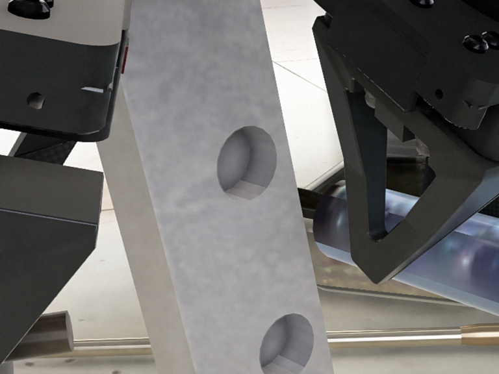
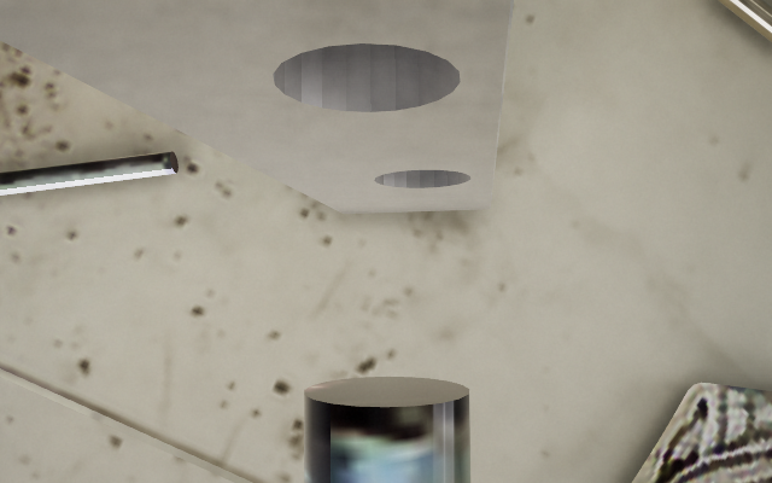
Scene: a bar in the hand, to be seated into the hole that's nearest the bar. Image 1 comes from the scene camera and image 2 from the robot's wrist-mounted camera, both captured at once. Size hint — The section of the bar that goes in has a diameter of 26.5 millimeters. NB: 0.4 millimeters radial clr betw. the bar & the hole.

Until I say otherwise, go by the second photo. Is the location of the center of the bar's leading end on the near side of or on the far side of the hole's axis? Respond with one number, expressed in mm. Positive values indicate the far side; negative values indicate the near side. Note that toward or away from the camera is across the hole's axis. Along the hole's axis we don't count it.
11.2
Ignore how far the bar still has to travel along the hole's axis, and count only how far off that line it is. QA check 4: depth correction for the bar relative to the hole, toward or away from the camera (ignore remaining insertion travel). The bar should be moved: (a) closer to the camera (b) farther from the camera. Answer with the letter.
a
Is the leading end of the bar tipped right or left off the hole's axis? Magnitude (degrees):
0°
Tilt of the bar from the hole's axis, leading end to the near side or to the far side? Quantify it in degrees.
0°
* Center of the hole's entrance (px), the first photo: (247, 163)
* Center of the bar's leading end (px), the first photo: (343, 219)
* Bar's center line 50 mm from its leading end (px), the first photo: (458, 254)
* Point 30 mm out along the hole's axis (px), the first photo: (302, 179)
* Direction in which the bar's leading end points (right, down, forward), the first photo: [-0.62, -0.18, 0.77]
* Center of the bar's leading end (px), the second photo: (386, 389)
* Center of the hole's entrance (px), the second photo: (367, 83)
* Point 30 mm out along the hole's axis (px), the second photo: (368, 285)
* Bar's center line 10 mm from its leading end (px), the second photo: (387, 452)
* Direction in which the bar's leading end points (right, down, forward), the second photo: [-0.01, -1.00, 0.08]
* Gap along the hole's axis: 46.8 mm
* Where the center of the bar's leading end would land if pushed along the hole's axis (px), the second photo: (384, 107)
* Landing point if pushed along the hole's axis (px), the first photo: (254, 192)
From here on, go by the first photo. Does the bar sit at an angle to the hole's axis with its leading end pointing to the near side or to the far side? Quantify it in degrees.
0°
